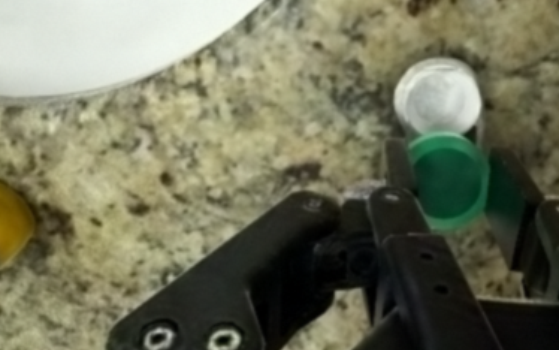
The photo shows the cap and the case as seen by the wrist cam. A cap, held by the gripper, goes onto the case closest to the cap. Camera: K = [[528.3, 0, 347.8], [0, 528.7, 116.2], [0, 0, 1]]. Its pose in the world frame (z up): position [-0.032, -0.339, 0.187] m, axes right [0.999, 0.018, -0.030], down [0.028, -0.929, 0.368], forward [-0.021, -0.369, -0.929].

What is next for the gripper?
Tilt the cap's back end 6 degrees left and 12 degrees away from the camera, pivoting on its leading end. Move the cap 7.8 mm right and 18.4 mm towards the camera. Then push it straight on.

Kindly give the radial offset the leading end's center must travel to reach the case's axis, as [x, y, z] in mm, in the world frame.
[0.8, 20.0, 0.0]

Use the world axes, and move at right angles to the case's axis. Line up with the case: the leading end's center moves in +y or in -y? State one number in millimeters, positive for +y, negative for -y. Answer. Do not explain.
20.0

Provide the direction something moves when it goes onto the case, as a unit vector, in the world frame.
[0.00, 0.00, -1.00]

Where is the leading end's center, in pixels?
(440, 176)

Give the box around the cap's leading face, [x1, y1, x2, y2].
[394, 131, 485, 220]

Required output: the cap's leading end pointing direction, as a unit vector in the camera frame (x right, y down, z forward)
[0.01, -0.15, 0.99]

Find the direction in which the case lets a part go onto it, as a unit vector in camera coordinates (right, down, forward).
[0.03, -0.37, 0.93]

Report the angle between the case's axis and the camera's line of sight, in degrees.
22

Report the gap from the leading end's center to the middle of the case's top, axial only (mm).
13.5

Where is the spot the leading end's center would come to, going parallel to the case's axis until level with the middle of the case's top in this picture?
(435, 158)

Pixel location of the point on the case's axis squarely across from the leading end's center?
(447, 121)
